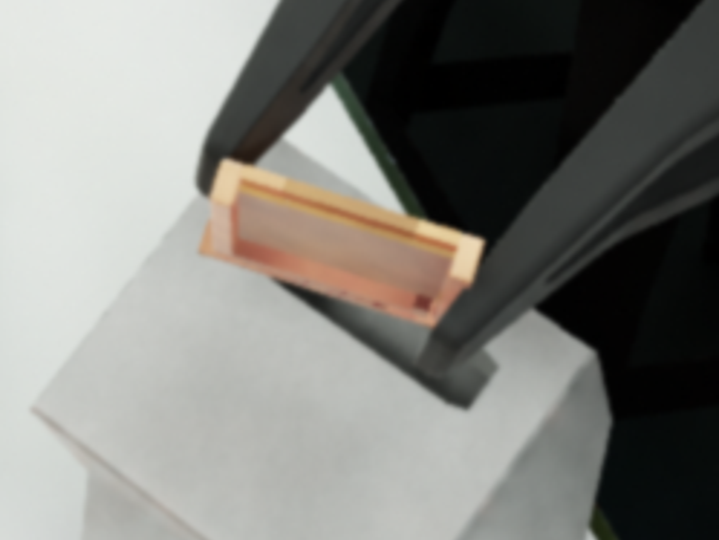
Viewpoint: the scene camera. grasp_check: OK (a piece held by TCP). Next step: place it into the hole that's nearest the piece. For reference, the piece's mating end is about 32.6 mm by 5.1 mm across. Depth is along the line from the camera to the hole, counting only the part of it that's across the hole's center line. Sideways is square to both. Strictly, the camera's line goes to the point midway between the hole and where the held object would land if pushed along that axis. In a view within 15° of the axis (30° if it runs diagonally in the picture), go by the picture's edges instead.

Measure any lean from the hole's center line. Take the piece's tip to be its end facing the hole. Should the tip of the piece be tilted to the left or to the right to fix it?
The tip should be tilted to the right.
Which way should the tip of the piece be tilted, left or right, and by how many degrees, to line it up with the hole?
Right, 6.2 degrees
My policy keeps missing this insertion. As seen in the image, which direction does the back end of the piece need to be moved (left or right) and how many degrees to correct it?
Left, 6.2 degrees
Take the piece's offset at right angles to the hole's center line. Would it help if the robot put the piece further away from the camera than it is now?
Yes
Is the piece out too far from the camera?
No
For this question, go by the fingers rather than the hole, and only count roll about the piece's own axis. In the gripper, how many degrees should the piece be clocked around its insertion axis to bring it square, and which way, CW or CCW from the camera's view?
21.3° CW
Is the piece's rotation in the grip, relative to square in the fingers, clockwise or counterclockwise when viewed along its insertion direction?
Counterclockwise
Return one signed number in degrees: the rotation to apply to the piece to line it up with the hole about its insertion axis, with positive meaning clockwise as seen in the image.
19.7
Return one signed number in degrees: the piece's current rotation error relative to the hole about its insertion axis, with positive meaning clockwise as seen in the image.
-19.7
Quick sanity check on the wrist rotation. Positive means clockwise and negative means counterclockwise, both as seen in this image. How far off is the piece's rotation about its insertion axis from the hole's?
-19.7°
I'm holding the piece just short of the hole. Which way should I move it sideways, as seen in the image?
Right.
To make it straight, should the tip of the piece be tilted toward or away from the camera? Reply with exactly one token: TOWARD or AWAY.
TOWARD
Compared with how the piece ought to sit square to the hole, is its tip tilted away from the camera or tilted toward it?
Away from the camera
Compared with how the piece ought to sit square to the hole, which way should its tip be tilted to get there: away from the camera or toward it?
Toward it
